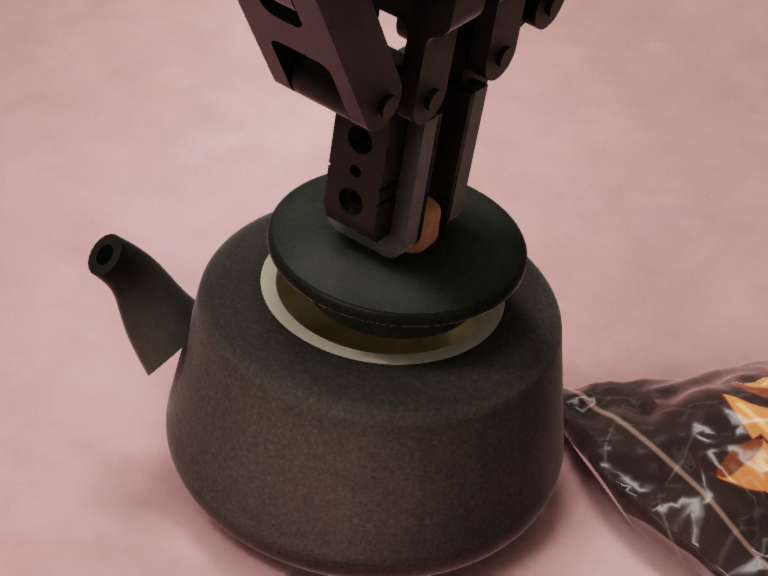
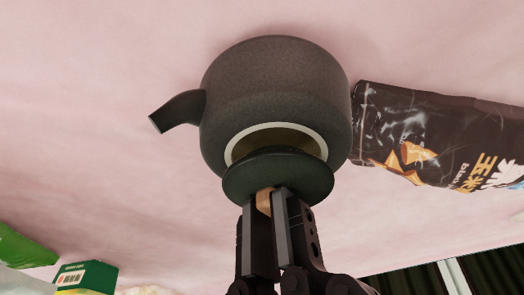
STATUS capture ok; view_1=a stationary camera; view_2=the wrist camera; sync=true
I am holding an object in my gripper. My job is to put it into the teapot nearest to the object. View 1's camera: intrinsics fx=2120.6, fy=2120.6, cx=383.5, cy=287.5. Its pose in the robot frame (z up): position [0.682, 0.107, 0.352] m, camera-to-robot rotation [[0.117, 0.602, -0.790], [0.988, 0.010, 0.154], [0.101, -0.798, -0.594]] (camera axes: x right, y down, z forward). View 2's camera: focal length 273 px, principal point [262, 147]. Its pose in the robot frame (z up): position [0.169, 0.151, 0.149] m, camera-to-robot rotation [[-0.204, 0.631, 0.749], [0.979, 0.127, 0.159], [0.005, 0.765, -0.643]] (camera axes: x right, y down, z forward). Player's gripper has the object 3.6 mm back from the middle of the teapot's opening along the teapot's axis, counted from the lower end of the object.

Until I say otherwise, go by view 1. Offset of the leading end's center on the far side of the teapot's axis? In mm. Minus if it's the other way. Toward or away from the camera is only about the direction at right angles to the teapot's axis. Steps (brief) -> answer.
View 1: leading end at [392, 284], teapot at [383, 286]
View 2: leading end at [276, 168], teapot at [276, 158]
Let g be the gap along the axis, d the offset away from view 1's camera, and s the offset to the right in view 1
s ≈ 2.0 mm
In view 1 it looks 0.8 mm out along the axis: 0.81 g + 0.59 d = 0.8
In view 2 it looks 5.3 mm out along the axis: 0.79 g - 0.54 d + 0.28 s = 5.3
Solving: g = 3.6 mm, d = -3.5 mm
Answer: -3.5
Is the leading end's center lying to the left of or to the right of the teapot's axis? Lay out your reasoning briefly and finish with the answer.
Leading end at [392, 284], teapot at [383, 286]
Gap along the axis ≈ 3.6 mm
Pushed straight in, it lands at [390, 296]
Its miss has a component of 8.6 px right
Scale that way ≈ 4.25 px/mm
Offset = 8.6 / 4.25 = 2.0 mm
Answer: right
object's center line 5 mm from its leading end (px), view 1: [394, 266]
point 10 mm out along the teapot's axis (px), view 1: [387, 252]
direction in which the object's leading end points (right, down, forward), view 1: [-0.10, 0.80, 0.59]
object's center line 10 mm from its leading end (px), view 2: [277, 183]
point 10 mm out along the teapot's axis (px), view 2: [276, 173]
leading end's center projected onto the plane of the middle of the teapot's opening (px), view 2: [276, 163]
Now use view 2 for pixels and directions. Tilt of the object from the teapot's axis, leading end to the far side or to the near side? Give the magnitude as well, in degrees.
0°
